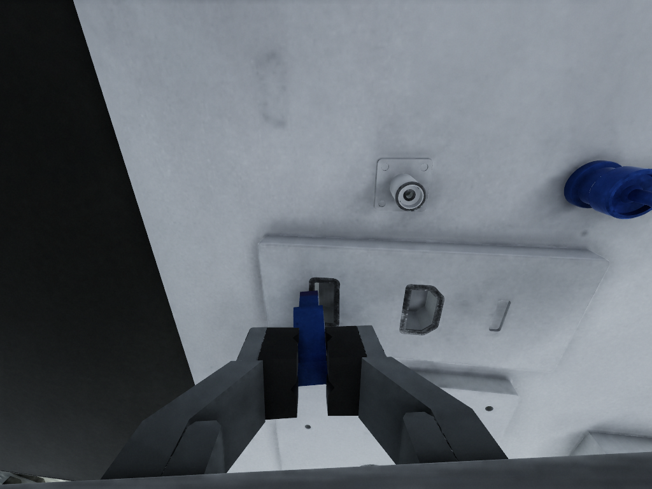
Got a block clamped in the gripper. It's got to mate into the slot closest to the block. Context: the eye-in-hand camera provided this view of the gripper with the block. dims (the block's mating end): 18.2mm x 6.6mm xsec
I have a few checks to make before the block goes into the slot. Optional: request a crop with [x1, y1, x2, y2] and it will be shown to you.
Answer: [230, 260, 390, 420]
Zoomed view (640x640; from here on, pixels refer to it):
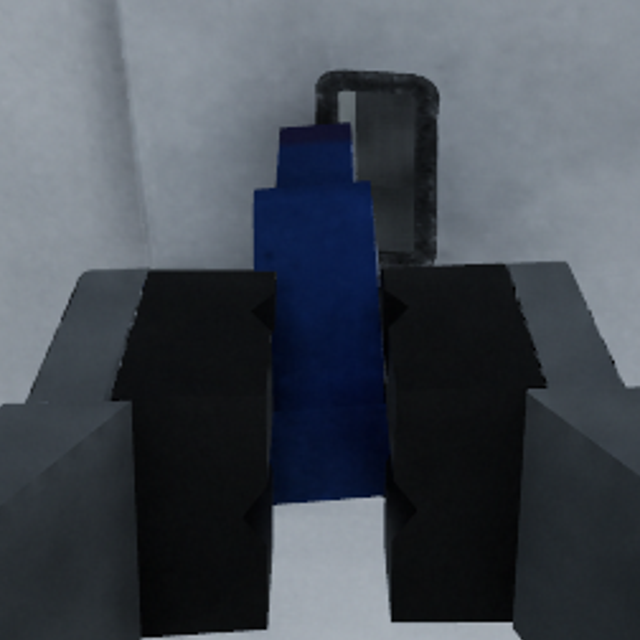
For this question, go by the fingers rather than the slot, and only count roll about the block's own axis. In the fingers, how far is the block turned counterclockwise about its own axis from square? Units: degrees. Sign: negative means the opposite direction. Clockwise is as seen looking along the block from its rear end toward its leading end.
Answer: 6
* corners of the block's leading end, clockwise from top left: (278, 127), (350, 121), (366, 269), (300, 275)
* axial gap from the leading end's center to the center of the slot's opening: 4.8 mm
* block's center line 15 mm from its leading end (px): (325, 326)
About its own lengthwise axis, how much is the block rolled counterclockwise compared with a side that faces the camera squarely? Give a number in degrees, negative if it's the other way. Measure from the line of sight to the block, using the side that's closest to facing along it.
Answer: 5
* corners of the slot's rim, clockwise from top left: (335, 90), (415, 94), (414, 255), (341, 250)
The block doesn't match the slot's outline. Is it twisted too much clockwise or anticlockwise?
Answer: anticlockwise
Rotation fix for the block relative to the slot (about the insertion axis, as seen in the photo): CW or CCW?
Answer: CW
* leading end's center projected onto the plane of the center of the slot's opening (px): (332, 170)
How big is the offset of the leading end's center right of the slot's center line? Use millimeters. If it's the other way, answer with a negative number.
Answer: -4.4
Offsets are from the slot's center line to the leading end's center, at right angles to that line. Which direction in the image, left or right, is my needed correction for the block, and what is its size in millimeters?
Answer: Right, 4.4 mm
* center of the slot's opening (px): (376, 176)
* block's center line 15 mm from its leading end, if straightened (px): (293, 320)
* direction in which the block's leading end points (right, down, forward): [-0.06, -0.44, 0.90]
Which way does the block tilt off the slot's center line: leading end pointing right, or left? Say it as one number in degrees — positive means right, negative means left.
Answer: -10
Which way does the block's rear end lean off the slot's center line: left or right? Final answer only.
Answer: right
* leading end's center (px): (324, 201)
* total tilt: 10°
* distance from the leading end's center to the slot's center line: 4.4 mm
